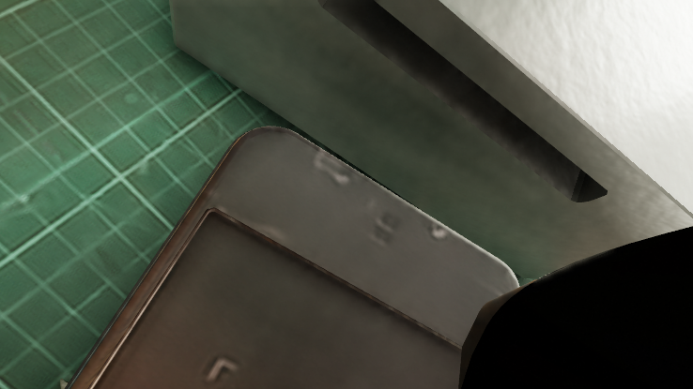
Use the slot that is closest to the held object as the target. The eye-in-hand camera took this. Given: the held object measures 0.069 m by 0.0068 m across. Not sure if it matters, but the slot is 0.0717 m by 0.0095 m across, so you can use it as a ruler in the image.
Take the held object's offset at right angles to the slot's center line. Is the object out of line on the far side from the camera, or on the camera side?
On the far side from the camera, 10.5 mm.

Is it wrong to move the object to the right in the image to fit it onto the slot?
No

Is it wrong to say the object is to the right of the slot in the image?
Yes

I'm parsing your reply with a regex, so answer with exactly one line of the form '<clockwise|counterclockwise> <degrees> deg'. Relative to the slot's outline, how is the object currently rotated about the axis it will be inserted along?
counterclockwise 5 deg
